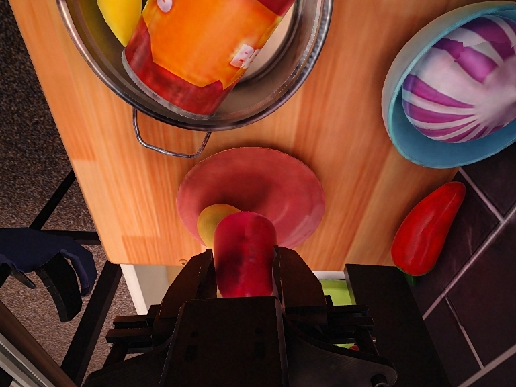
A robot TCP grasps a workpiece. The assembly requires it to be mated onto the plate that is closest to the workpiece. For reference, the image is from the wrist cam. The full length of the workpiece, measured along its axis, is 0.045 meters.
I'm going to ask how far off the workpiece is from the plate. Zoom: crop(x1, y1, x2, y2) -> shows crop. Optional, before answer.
crop(100, 100, 350, 350)
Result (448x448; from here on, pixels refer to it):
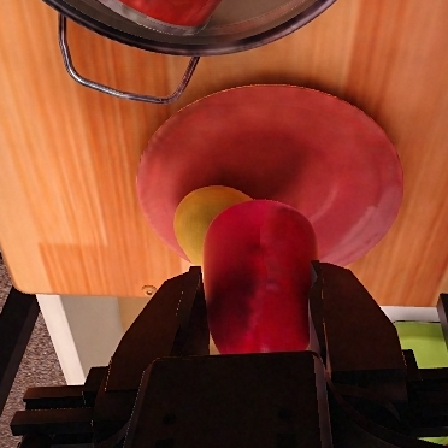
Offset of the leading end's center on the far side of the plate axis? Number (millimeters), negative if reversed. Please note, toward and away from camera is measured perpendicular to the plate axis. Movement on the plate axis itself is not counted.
-4.4
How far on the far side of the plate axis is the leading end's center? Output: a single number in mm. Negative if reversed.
-4.4
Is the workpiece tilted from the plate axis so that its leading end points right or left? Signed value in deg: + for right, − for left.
-1
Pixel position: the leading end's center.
[263, 243]
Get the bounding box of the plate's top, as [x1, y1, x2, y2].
[156, 97, 386, 268]
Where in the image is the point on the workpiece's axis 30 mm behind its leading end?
[264, 321]
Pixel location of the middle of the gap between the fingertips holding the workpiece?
[260, 292]
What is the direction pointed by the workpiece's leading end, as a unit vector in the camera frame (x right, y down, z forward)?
[-0.03, -0.63, 0.77]
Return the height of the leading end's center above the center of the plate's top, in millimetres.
28.1 mm
